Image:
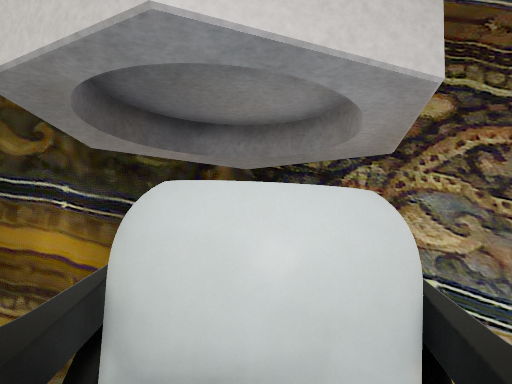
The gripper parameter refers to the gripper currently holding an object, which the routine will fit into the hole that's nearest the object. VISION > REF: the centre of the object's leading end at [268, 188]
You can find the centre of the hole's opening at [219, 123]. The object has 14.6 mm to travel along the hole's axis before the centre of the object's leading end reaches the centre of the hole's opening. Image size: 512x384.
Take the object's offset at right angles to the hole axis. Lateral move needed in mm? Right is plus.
-12 mm

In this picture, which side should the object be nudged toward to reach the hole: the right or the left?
It should be nudged toward the left.

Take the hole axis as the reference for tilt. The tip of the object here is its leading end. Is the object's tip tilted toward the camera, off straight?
Yes.

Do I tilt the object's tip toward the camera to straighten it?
No.

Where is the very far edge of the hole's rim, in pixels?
[223, 156]

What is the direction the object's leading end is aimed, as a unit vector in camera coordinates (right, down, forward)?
[0.05, -1.00, 0.04]

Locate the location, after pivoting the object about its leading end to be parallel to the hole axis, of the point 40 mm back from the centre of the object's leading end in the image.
[260, 372]

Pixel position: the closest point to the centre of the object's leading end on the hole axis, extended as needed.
[216, 185]

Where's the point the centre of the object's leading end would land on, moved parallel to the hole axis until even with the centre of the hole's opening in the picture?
[270, 126]

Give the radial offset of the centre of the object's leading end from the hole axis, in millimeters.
12 mm
